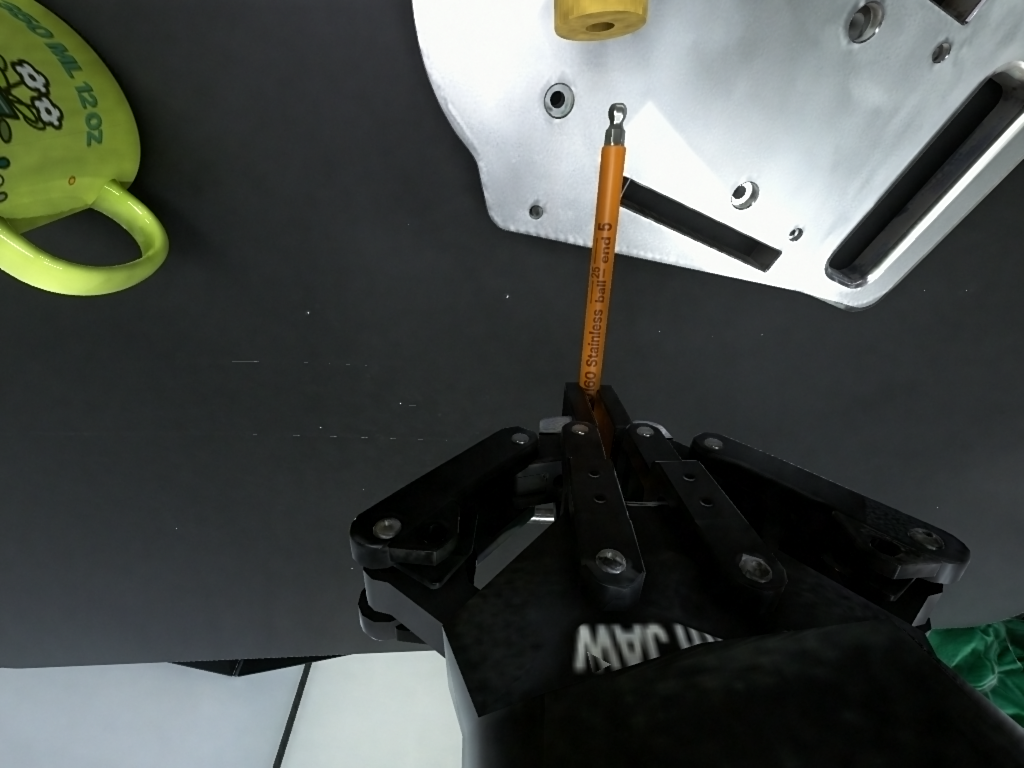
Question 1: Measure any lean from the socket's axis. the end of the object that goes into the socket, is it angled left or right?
right

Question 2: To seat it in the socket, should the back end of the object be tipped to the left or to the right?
right

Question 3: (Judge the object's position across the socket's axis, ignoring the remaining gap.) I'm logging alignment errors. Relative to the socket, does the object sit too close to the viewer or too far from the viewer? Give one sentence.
It sits too close to the viewer.

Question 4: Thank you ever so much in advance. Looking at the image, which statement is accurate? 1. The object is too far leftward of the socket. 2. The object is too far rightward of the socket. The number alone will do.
2

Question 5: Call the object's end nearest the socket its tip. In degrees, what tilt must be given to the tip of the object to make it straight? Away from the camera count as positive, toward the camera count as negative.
-3°
